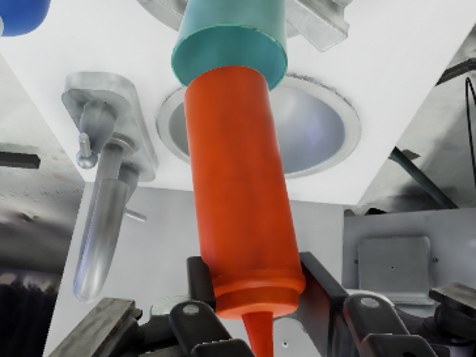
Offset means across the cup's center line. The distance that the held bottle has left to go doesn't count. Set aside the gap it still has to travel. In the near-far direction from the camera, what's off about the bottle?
It's too far from the camera.
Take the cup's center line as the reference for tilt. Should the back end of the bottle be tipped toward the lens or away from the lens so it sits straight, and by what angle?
Away from the lens, 3°
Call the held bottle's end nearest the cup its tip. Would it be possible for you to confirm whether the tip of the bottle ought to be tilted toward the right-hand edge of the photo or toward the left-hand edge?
It ought to be tilted toward the right-hand edge.
